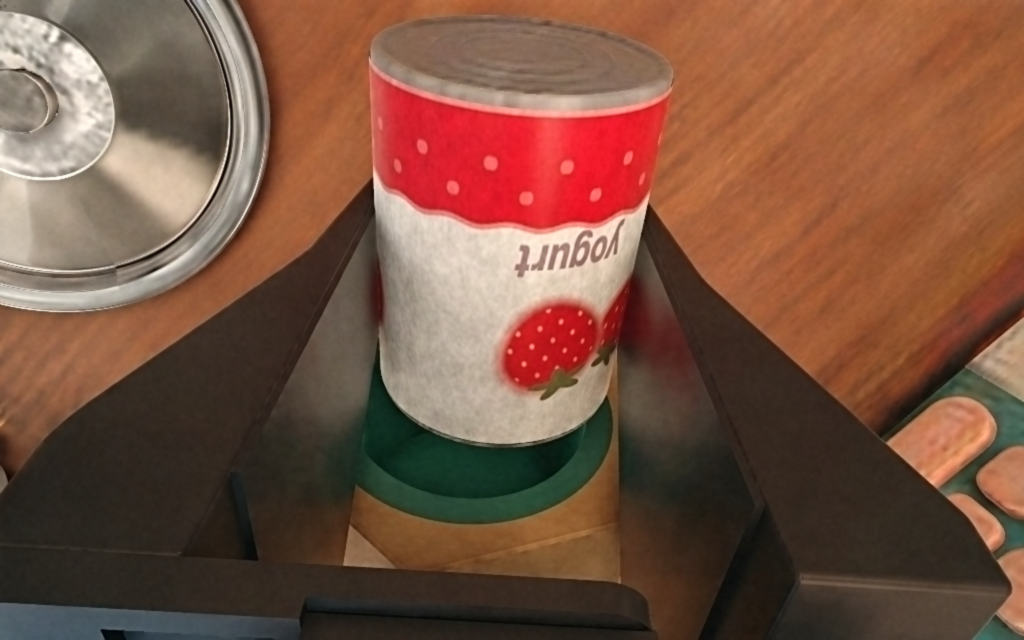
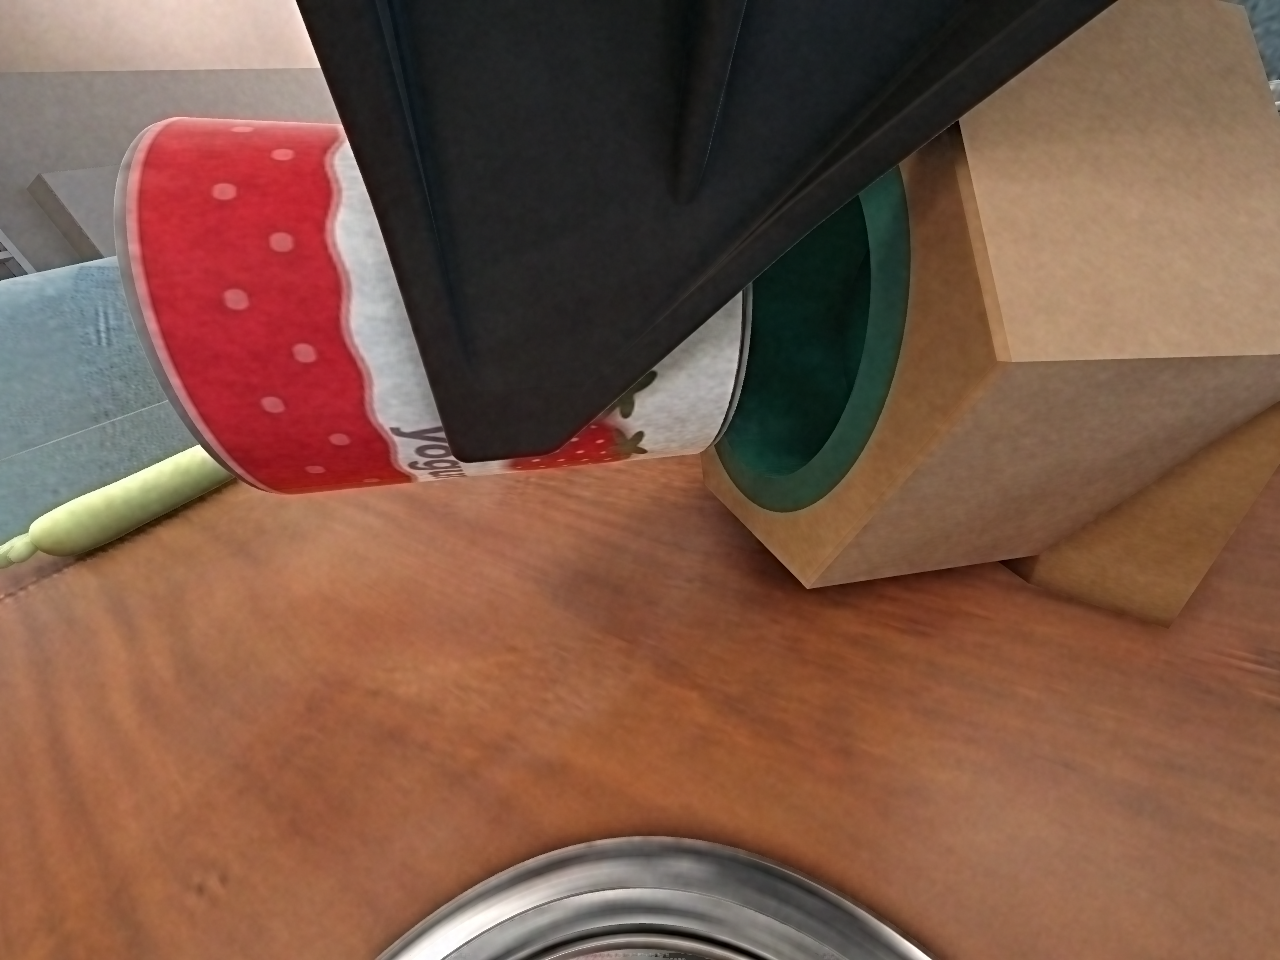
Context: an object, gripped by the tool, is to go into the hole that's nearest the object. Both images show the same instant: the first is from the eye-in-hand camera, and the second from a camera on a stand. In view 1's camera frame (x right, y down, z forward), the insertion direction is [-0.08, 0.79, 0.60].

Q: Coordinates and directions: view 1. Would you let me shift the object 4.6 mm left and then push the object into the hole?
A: Yes. It's already straight, so go ahead.
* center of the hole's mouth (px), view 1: (470, 404)
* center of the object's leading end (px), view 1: (495, 367)
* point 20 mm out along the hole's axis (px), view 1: (475, 329)
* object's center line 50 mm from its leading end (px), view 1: (516, 123)
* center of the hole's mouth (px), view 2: (763, 325)
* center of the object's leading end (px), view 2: (691, 313)
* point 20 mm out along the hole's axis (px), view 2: (642, 326)
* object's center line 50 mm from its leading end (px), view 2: (350, 325)
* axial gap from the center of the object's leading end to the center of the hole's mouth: 10.8 mm
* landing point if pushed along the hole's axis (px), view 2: (752, 313)
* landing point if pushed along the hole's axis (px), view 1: (492, 406)

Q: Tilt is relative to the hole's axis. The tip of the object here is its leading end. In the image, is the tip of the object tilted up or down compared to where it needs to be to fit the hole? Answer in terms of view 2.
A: up

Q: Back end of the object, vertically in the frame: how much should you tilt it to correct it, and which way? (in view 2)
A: 1.9°, up
